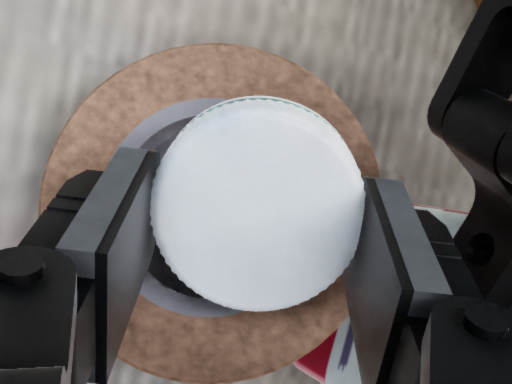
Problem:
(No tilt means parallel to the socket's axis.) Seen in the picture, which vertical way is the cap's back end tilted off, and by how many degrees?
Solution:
Down, 29.0°
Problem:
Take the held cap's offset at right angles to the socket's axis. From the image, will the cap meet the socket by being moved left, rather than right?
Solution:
Yes
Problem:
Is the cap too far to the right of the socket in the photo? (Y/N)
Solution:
Y
